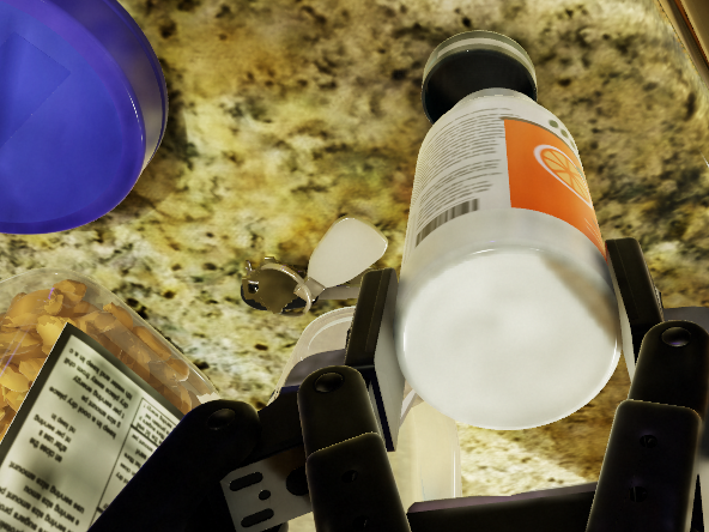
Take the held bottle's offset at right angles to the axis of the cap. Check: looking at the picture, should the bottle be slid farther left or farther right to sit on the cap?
Farther left
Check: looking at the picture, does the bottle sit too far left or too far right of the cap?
Too far right
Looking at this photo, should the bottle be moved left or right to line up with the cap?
It should be moved left.
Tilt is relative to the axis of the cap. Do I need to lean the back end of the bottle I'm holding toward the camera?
No.
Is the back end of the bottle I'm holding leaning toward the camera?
Yes.
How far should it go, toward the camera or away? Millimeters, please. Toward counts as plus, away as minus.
+8 mm
